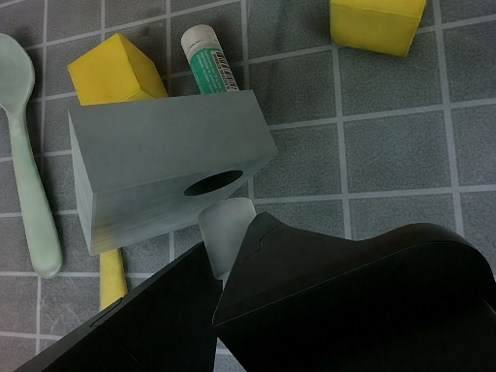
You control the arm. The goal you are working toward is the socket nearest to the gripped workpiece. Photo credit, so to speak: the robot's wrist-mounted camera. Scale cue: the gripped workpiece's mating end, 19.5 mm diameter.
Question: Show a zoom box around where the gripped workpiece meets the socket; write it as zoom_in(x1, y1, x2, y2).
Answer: zoom_in(150, 150, 280, 280)
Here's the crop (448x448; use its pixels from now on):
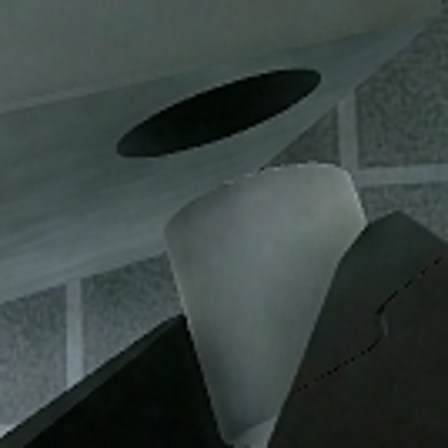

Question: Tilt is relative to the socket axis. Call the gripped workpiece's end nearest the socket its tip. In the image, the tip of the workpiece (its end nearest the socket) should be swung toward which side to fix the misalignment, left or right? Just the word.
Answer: left

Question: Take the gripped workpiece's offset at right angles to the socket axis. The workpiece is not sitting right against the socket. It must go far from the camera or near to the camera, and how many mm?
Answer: Near to the camera, by 4.5 mm.

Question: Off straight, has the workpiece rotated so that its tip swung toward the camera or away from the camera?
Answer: Away from the camera
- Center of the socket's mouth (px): (219, 115)
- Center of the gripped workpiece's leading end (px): (257, 207)
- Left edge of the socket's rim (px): (115, 153)
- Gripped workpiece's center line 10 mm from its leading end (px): (286, 301)
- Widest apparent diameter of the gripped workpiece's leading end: 196 px
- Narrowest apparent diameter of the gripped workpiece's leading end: 64 px
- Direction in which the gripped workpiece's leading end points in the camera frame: [-0.31, -0.88, 0.37]
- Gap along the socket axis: 9.0 mm
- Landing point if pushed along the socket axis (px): (226, 124)
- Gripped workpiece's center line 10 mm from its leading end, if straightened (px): (292, 302)
